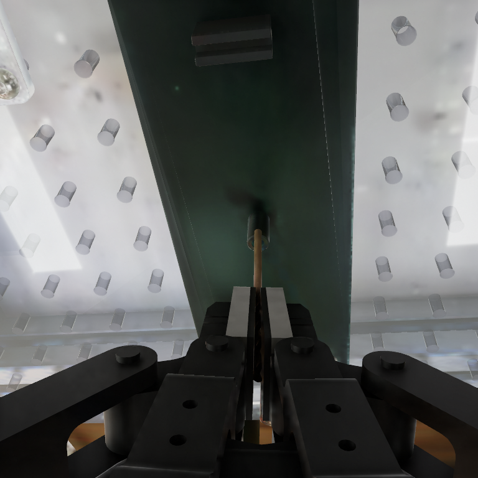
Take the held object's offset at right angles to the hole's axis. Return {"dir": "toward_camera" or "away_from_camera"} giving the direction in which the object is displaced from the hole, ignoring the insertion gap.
{"dir": "toward_camera"}
